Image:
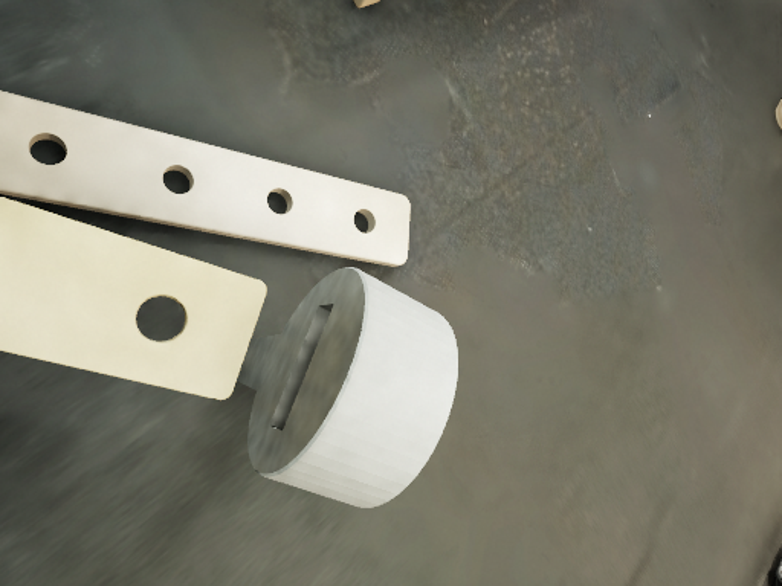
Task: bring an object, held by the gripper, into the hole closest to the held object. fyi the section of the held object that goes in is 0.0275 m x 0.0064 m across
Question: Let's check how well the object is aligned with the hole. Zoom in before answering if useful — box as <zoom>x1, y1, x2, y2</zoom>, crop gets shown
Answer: <zoom>0, 146, 440, 586</zoom>
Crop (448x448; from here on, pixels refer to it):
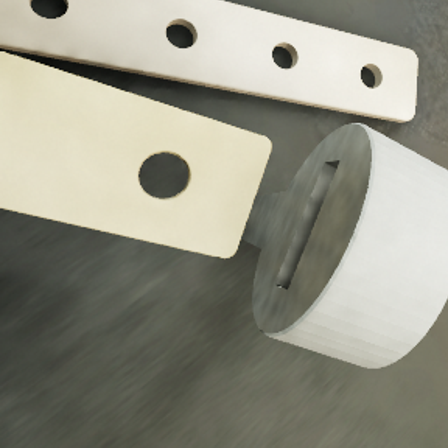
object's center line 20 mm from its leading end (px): (160, 171)
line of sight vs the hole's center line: 69°
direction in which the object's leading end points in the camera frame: [0.88, 0.31, 0.37]
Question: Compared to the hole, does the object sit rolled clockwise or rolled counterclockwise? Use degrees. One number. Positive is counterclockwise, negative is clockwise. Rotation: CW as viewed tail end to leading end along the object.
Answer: -4
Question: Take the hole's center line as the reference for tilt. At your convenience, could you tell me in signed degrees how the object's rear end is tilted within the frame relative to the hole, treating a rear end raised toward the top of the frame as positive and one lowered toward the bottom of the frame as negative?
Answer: -8°
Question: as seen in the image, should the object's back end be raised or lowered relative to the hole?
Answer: it should be raised.
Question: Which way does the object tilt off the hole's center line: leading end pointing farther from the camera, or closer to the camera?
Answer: closer
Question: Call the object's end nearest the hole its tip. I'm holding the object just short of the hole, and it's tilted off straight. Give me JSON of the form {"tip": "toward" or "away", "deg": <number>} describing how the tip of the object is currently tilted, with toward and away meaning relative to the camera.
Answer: {"tip": "toward", "deg": 5}
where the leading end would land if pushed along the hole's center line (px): (302, 219)
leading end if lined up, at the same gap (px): (257, 200)
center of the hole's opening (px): (307, 222)
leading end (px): (253, 198)
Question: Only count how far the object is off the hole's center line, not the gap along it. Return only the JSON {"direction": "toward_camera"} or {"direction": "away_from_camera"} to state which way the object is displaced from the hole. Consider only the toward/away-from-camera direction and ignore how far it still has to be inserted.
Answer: {"direction": "away_from_camera"}
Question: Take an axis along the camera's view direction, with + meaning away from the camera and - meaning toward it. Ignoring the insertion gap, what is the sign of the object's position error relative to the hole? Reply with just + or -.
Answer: +
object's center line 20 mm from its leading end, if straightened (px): (165, 159)
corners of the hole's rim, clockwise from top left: (324, 162), (340, 160), (287, 289), (274, 284)
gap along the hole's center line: 12.3 mm
